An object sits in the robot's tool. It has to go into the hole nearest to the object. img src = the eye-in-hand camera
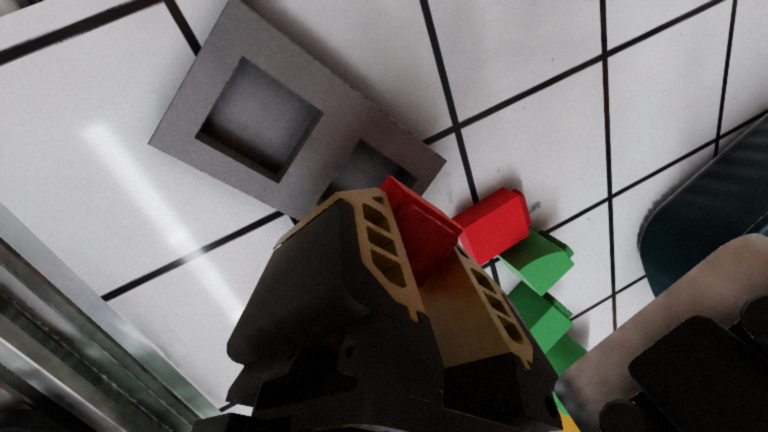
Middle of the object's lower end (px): (394, 223)
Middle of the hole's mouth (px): (368, 191)
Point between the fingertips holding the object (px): (403, 216)
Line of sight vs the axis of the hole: 25.4°
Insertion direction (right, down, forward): [-0.31, -0.39, 0.87]
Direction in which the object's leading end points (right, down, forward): [-0.30, -0.41, 0.86]
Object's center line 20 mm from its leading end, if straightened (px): (412, 245)
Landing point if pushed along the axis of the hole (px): (375, 201)
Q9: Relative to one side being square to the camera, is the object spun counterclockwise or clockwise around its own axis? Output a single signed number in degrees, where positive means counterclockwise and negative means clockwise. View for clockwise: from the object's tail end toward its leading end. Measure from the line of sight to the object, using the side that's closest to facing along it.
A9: +18.6
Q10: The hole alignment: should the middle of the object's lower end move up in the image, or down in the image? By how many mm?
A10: Up, 6 mm
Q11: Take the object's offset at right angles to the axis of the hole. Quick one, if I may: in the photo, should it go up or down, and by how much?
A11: Up, 6 mm
